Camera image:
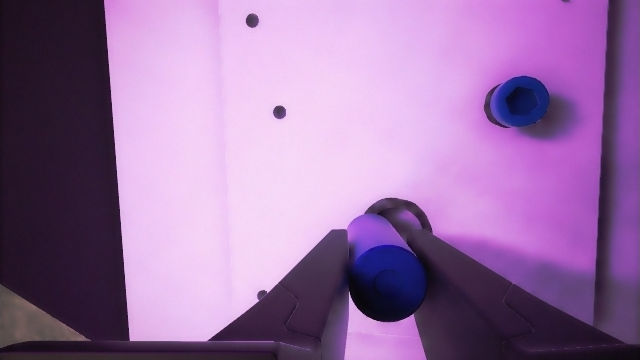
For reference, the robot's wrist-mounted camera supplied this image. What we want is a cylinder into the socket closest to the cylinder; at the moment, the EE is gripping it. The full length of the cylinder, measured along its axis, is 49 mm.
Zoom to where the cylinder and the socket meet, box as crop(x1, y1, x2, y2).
crop(270, 150, 460, 340)
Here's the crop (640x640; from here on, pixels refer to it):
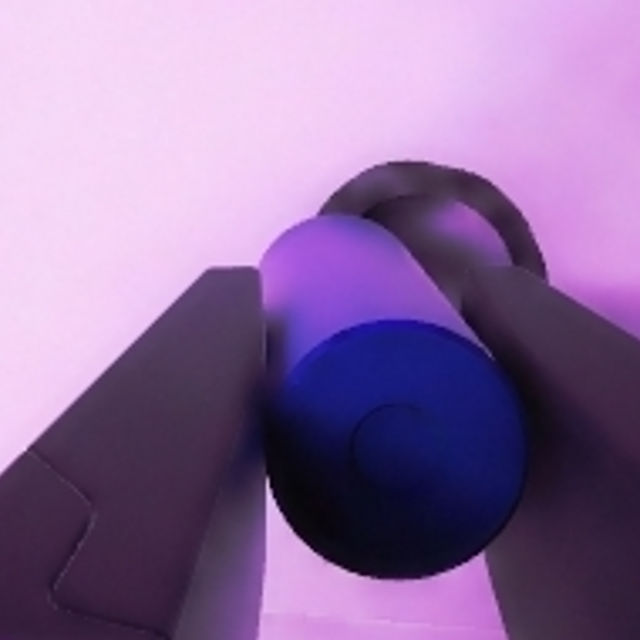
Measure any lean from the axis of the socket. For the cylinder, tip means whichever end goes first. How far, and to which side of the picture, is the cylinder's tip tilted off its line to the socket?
10° to the left
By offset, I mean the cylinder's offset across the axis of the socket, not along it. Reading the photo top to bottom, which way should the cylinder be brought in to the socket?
Toward the top
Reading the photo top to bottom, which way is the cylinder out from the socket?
Toward the bottom
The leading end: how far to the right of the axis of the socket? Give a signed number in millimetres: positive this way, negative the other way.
-7.6
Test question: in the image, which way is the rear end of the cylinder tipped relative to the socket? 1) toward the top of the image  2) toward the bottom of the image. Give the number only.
1
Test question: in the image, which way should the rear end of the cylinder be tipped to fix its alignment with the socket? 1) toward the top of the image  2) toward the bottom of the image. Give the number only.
2
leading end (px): (336, 297)
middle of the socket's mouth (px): (421, 283)
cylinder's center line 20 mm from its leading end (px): (355, 344)
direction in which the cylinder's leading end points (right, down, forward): [0.04, -0.05, 1.00]
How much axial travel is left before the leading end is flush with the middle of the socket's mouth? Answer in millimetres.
Unclear from nearly end-on: about 0 to 14 mm. A look from the side would settle it.
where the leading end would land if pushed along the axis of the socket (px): (338, 293)
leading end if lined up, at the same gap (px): (420, 287)
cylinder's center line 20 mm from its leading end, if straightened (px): (308, 359)
